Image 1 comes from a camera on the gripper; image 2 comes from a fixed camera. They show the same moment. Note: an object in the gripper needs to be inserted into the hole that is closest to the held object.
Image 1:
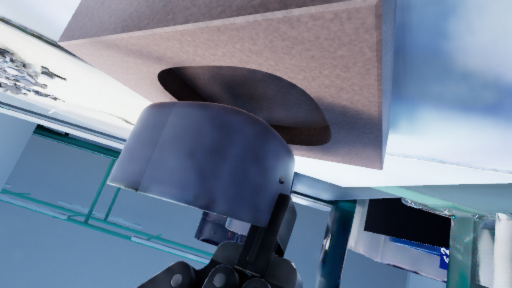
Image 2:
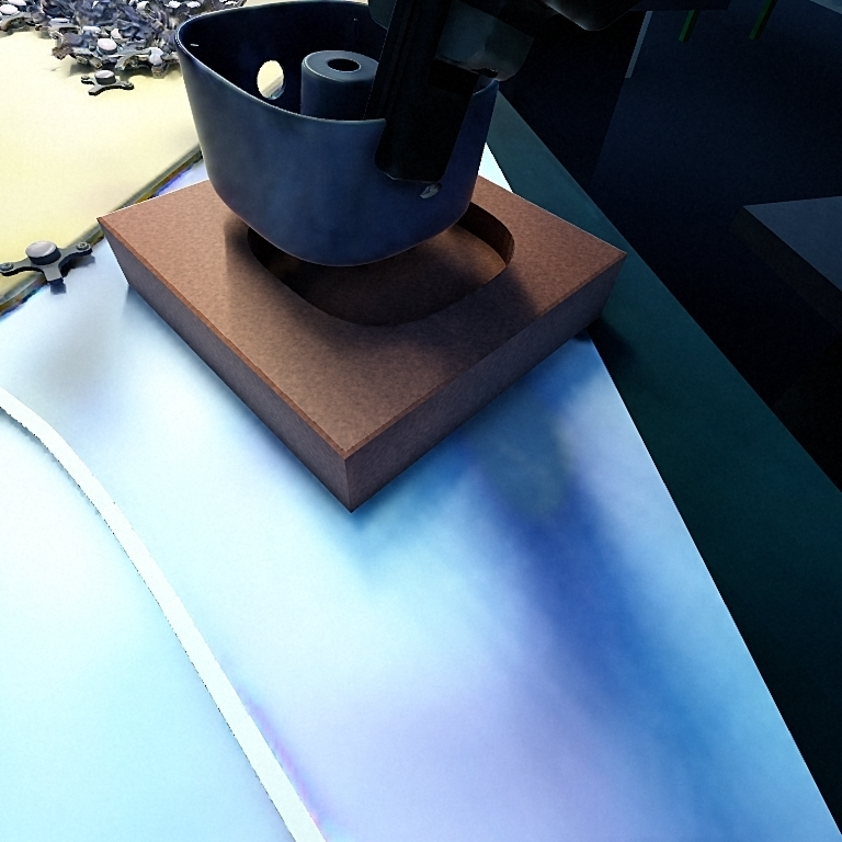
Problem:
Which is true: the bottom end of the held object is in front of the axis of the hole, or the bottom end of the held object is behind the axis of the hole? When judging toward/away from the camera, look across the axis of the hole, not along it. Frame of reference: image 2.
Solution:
behind

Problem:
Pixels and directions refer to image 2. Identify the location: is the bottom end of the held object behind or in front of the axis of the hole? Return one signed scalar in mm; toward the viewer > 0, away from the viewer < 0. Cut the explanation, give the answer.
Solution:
-8

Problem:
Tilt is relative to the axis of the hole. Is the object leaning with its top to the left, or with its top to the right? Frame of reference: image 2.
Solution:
Top to the right

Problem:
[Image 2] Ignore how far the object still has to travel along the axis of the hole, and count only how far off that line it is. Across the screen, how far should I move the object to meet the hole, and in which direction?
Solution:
14 mm to the right

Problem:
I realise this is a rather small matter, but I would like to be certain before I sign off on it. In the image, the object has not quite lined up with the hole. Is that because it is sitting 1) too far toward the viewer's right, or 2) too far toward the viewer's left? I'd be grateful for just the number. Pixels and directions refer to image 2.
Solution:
2

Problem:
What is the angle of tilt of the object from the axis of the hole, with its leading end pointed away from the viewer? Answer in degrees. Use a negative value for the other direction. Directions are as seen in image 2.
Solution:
1
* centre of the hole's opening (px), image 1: (247,114)
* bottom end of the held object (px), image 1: (224,133)
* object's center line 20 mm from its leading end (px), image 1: (214,166)
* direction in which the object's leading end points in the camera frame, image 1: [0.26, -0.92, 0.30]
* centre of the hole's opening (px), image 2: (383,235)
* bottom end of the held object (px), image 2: (343,195)
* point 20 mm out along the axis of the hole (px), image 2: (382,181)
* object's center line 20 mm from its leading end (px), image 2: (343,136)
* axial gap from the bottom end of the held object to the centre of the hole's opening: 11 mm
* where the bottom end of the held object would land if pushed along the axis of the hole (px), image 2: (345,223)
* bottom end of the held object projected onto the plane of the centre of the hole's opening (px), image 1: (230,116)

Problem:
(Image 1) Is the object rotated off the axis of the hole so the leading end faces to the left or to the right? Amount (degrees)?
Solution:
1° left

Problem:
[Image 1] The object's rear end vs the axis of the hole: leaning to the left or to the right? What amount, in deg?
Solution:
1° right
